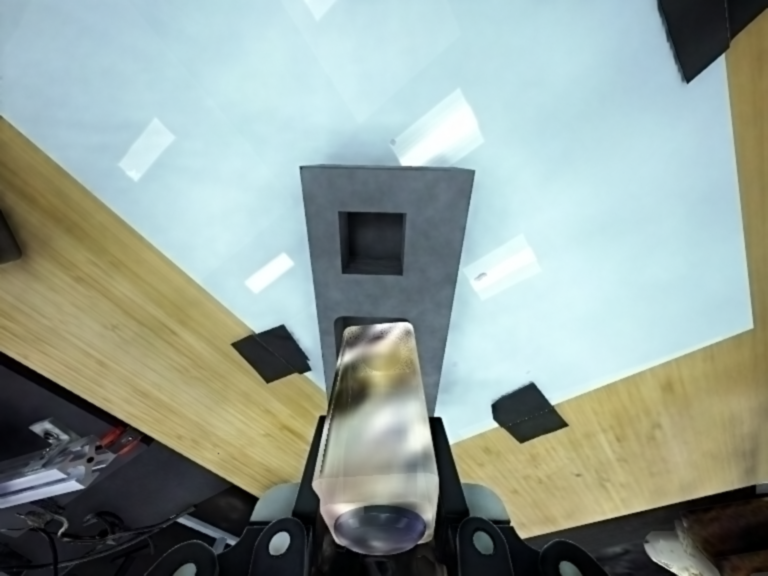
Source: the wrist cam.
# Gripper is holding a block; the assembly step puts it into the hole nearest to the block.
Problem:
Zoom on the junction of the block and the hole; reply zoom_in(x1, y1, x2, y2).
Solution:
zoom_in(180, 250, 500, 570)
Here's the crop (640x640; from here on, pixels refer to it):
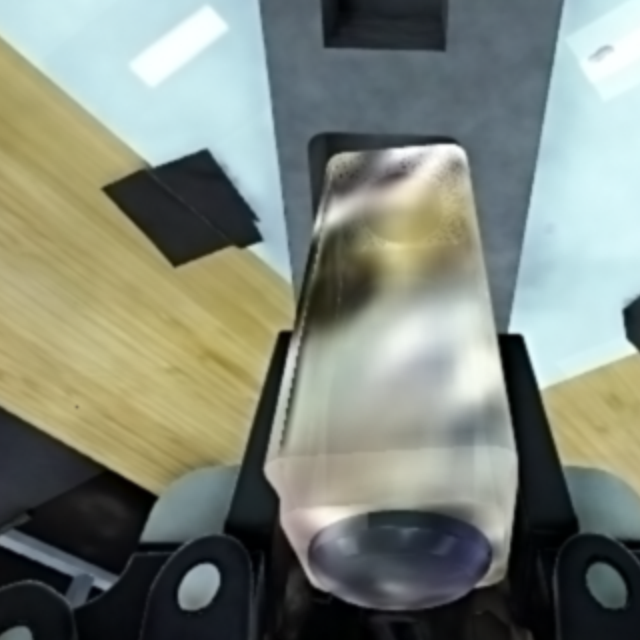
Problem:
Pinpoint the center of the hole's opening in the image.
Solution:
(384, 195)
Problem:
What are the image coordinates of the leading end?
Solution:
(402, 199)
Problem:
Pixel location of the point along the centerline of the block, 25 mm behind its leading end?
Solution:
(401, 270)
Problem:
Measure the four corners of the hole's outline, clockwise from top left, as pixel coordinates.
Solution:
(305, 131), (463, 136), (454, 252), (315, 247)
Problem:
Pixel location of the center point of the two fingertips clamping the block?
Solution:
(399, 368)
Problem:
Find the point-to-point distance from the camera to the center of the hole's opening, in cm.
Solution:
15.3 cm
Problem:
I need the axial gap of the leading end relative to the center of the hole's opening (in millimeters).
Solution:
2.5
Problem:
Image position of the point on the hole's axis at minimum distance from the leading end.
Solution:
(384, 201)
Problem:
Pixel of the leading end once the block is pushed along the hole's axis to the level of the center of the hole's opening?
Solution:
(402, 193)
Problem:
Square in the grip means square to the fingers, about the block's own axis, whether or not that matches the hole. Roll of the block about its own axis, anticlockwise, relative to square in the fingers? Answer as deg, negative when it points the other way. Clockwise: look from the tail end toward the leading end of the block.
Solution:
+8.3
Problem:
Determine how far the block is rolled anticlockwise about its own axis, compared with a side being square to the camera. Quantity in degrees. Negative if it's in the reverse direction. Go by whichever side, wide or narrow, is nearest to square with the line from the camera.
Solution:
+6.6
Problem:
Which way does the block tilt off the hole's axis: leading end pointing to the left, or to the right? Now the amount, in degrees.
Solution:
1.7 degrees left
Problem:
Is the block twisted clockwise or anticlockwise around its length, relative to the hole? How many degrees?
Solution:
7.1 degrees anticlockwise
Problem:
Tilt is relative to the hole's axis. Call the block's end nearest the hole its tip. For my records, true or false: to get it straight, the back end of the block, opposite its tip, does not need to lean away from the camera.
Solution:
True
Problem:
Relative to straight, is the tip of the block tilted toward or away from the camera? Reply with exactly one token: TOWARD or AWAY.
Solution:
TOWARD
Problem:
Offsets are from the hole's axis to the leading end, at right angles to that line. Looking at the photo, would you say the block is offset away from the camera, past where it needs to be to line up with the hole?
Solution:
No
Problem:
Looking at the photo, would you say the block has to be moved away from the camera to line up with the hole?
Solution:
Yes
